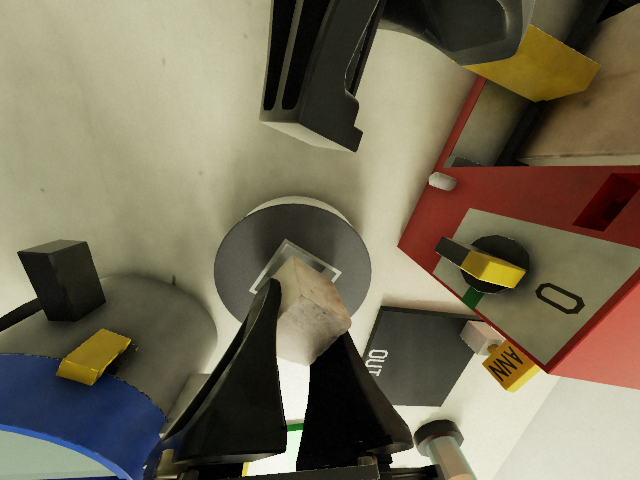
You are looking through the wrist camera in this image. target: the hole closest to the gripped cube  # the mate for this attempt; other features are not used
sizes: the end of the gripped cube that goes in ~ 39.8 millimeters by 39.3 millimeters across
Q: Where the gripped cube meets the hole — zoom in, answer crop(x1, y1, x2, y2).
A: crop(230, 250, 370, 390)
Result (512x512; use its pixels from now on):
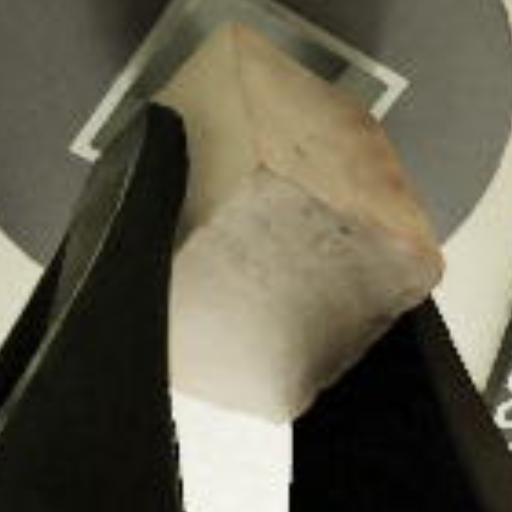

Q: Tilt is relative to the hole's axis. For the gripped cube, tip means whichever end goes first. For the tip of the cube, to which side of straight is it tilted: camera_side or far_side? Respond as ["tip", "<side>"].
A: ["tip", "camera_side"]

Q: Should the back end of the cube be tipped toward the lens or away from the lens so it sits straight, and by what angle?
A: Toward the lens, 2.7°

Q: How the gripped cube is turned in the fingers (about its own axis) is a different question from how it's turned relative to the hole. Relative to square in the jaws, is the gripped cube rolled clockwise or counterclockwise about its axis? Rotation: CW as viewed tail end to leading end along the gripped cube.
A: clockwise

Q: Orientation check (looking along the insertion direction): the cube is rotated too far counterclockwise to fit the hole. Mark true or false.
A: False

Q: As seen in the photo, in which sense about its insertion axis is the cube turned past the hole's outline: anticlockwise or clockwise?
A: clockwise

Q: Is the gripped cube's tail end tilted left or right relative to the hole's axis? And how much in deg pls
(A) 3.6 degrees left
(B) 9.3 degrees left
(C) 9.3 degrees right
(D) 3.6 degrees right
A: C

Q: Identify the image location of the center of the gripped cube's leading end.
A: (238, 138)

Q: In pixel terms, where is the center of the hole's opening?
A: (239, 115)

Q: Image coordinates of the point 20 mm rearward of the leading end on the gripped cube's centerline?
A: (252, 212)

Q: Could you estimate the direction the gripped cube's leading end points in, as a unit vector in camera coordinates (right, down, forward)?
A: [-0.23, -0.40, 0.89]

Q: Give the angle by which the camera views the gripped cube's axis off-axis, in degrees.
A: 38.5

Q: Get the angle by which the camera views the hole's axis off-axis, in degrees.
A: 33.0

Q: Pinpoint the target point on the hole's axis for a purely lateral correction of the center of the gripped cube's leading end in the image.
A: (237, 138)

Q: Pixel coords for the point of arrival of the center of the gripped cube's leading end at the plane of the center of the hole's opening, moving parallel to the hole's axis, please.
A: (240, 115)
